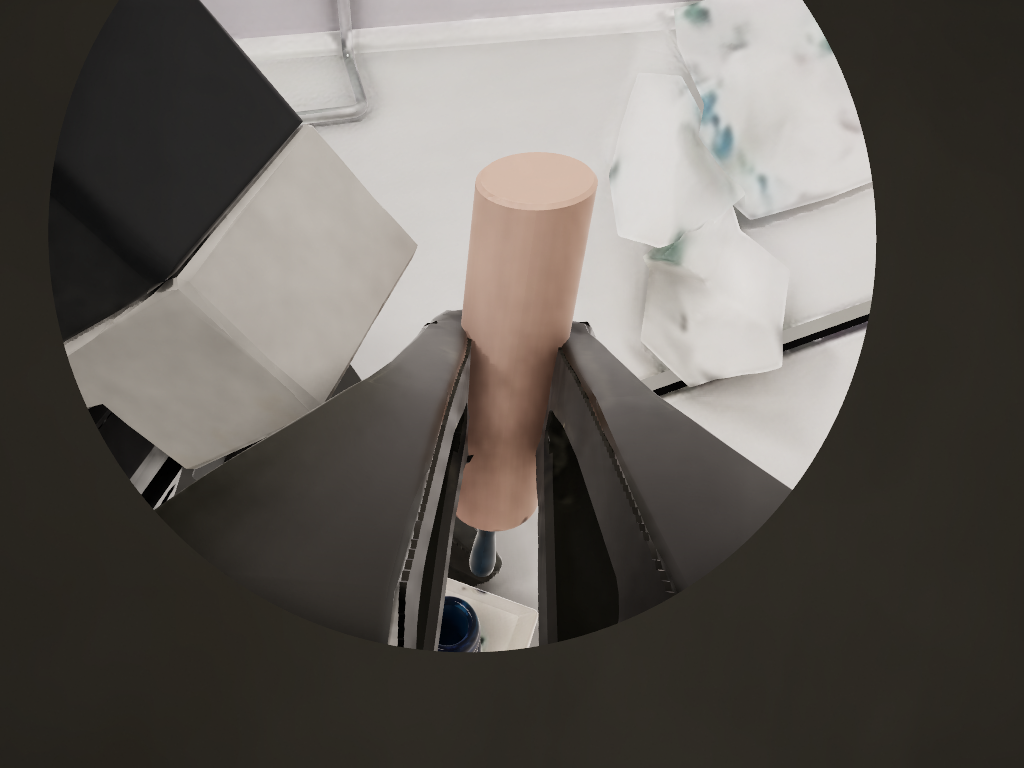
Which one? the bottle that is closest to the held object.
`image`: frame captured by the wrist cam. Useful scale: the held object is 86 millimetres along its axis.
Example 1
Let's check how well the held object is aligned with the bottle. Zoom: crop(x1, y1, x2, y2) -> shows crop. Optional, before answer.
crop(370, 500, 570, 700)
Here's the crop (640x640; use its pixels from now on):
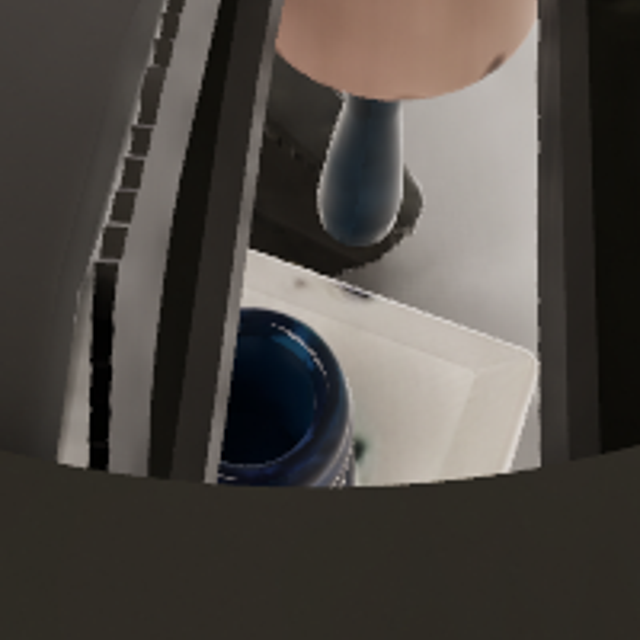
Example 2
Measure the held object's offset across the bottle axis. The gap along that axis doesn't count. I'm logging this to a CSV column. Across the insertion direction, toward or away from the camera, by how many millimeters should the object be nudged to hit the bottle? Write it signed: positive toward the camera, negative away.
9.4
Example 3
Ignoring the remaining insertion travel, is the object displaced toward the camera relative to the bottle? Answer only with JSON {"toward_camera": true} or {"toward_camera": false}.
{"toward_camera": false}
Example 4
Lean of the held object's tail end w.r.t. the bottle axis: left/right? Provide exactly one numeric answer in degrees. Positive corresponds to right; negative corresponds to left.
0
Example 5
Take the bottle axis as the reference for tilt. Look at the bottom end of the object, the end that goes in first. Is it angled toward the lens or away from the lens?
toward
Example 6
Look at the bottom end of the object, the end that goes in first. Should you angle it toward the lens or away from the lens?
away
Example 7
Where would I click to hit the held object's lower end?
[356, 222]
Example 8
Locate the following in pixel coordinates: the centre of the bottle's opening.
[249, 395]
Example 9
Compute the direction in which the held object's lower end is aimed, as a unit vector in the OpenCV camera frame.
[-0.10, 0.67, 0.74]
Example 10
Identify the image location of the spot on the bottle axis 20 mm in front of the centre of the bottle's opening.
[261, 242]
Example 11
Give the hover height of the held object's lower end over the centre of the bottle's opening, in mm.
3.9 mm
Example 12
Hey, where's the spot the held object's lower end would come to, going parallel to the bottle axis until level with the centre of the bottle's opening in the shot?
[351, 251]
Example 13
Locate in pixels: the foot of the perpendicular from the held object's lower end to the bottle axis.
[251, 367]
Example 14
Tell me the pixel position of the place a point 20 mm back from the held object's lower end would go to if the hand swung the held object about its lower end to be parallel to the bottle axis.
[380, 52]
